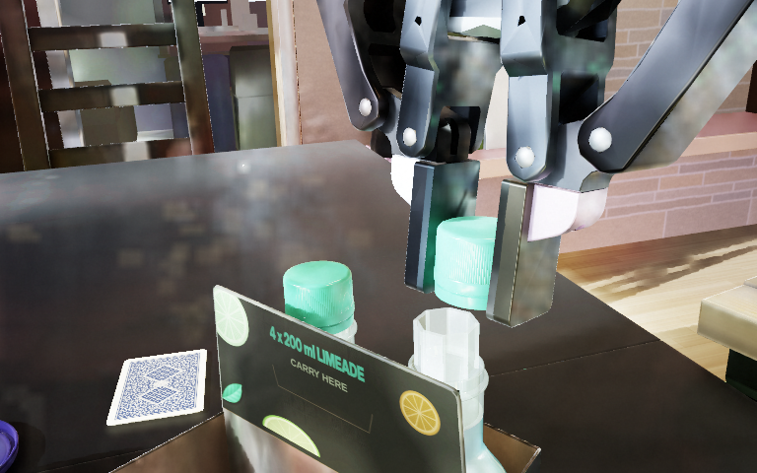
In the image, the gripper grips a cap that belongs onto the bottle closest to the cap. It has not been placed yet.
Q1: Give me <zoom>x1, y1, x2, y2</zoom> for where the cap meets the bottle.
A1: <zoom>340, 190, 600, 450</zoom>
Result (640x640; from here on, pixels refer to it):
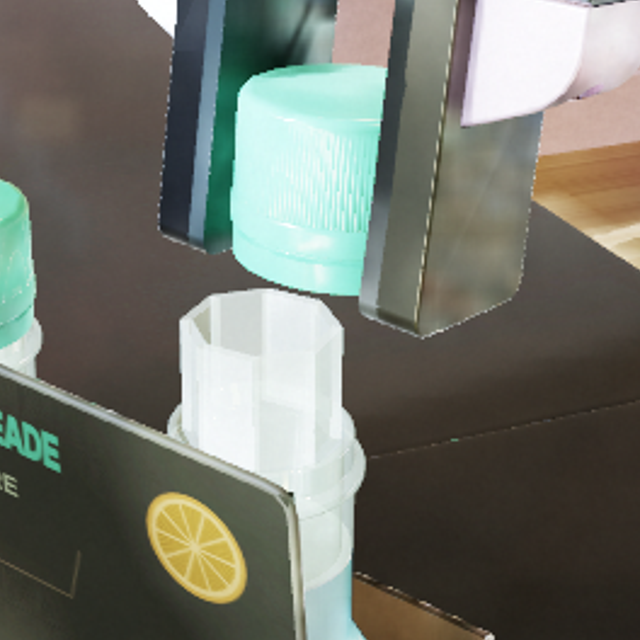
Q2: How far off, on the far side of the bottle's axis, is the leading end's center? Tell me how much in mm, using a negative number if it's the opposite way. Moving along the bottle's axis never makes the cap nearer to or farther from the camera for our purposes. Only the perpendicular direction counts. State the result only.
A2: -11.0
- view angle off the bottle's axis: 62.8°
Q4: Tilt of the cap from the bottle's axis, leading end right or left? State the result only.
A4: left
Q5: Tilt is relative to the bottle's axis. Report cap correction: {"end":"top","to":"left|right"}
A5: {"end":"top","to":"left"}
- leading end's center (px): (339, 253)
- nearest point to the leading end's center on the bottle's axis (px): (260, 214)
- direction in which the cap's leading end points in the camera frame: [-0.01, 0.96, 0.29]
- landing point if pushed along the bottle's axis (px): (337, 367)
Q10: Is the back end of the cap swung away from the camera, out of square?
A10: Yes
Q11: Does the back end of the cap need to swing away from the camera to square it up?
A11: No
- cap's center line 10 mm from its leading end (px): (343, 171)
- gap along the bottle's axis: 14.9 mm
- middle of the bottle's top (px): (260, 323)
